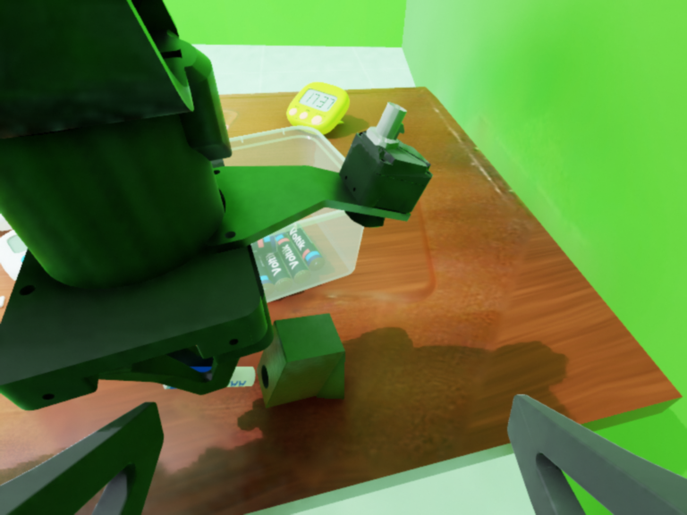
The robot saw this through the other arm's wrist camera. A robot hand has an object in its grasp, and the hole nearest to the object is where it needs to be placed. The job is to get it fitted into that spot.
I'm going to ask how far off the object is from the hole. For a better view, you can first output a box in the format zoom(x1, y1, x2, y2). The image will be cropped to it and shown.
zoom(200, 330, 300, 430)
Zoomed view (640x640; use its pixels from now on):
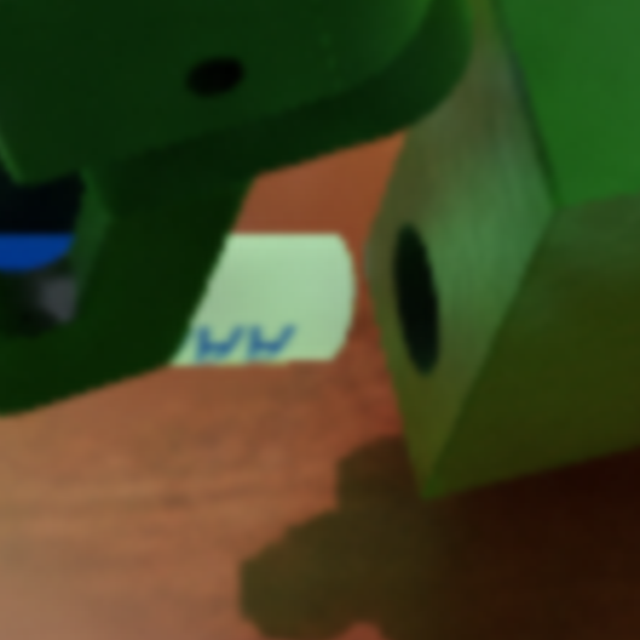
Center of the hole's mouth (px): x=416, y=299
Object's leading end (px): x=333, y=296
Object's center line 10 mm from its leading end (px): x=219, y=298
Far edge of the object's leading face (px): x=310, y=299
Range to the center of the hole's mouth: 22.1 cm
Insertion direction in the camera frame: [0.87, -0.05, 0.48]
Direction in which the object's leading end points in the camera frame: [0.81, 0.16, 0.56]
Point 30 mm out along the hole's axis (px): x=45, y=375
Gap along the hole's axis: 5.7 mm
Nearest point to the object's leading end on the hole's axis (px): x=349, y=313
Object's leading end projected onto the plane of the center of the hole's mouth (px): x=399, y=282
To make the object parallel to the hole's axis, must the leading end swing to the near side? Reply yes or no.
Yes
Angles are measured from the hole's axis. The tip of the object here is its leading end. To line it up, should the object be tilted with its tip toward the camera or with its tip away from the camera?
Tilt it 10° with its tip toward the camera.
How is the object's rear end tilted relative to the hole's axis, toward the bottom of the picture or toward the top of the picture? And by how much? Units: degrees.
Up, 10°
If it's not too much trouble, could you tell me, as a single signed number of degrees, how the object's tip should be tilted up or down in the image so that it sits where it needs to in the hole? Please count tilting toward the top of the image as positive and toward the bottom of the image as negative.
+10°
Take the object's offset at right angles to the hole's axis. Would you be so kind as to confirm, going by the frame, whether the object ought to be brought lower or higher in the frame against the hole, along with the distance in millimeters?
Lower, 1.6 mm
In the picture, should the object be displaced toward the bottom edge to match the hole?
Yes
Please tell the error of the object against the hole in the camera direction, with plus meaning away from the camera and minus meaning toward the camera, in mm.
+4.5 mm
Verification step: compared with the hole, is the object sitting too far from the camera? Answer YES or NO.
YES
